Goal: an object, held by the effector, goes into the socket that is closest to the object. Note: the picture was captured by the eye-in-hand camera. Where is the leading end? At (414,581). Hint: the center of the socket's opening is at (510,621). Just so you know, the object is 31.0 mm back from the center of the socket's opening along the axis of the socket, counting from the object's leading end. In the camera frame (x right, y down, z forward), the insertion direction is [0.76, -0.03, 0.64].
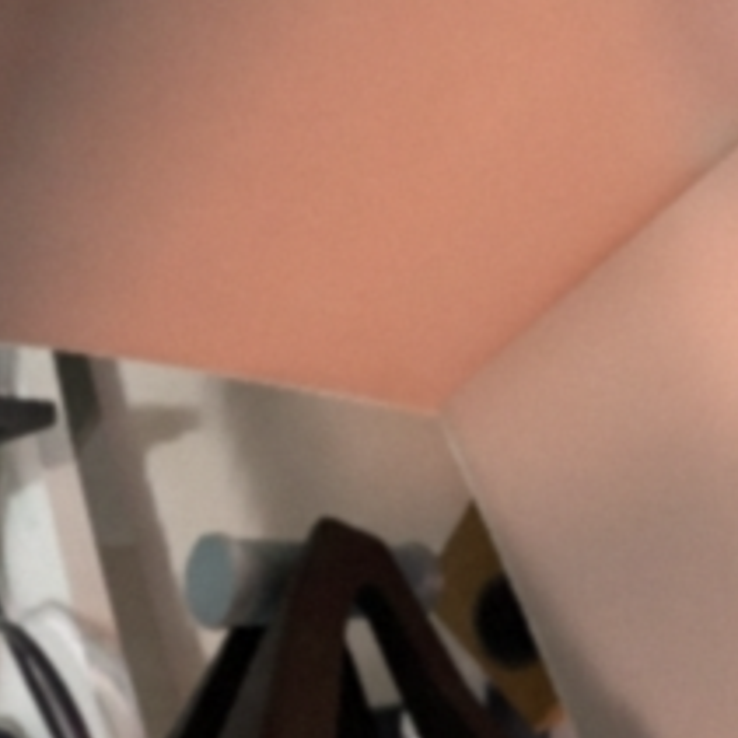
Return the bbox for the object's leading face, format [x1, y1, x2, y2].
[385, 541, 444, 621]
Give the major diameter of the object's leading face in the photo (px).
80
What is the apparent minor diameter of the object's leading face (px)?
59
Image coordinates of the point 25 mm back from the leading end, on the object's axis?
(322,581)
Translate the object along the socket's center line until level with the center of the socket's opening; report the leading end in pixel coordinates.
(504,575)
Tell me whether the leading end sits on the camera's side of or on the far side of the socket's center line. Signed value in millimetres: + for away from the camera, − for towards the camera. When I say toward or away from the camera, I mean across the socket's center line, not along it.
+0.6
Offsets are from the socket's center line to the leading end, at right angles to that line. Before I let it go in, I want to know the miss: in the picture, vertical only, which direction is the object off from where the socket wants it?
Up
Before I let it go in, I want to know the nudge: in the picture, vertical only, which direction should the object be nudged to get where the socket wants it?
Down
